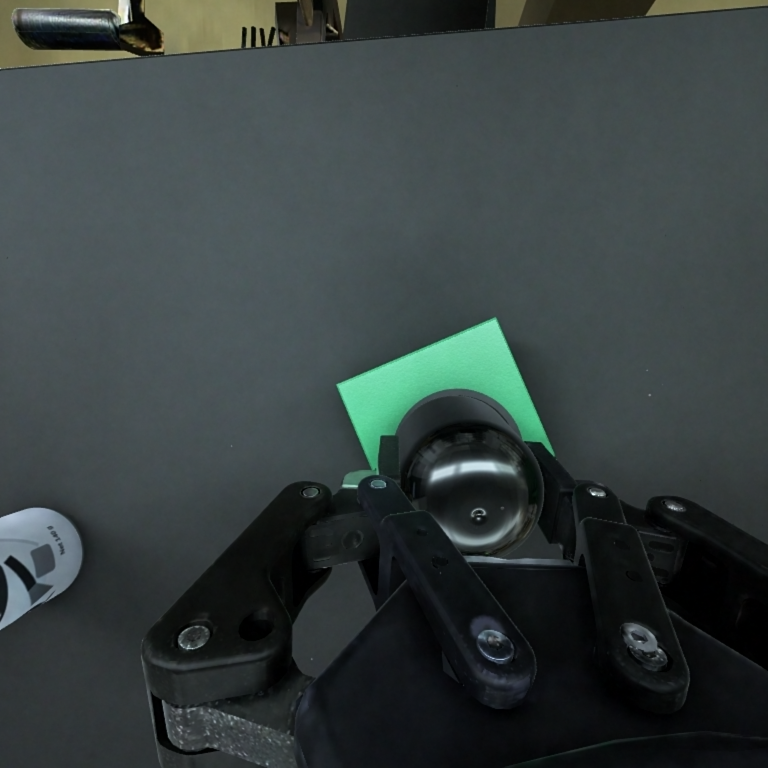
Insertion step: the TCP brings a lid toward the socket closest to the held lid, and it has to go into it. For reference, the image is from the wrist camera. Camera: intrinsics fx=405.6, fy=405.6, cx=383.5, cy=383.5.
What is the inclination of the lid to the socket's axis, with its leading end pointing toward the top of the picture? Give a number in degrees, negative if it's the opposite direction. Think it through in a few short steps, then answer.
Leading end at (452, 453)
50 mm back along its center line: (477, 512)
If it were straight, that would be at (473, 479)
The difference has a component of 34.0 px toward the bottom of the picture
At about 3.14 px/mm, that's 34.0 / 3.14 = 10.8 mm
Its rear end leans asin(10.8 / 50) = 12° that way, so its leading end points toward the top of the picture
Answer: 12
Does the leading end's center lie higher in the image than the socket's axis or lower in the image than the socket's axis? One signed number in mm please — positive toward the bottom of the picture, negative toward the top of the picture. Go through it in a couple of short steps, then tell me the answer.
Leading end at (452, 453), socket at (457, 454)
Gap along the axis ≈ 5.9 mm
Pushed straight in, it lands at (450, 451)
Its miss has a component of 2.9 px toward the top of the picture
Scale that way ≈ 2.2 px/mm
Offset = 2.9 / 2.2 = 1.3 mm
Answer: -1.3
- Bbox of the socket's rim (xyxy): [399, 395, 516, 512]
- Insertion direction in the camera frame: [0.03, 0.01, 1.00]
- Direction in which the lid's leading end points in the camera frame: [0.01, -0.21, 0.98]
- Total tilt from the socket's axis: 13 degrees
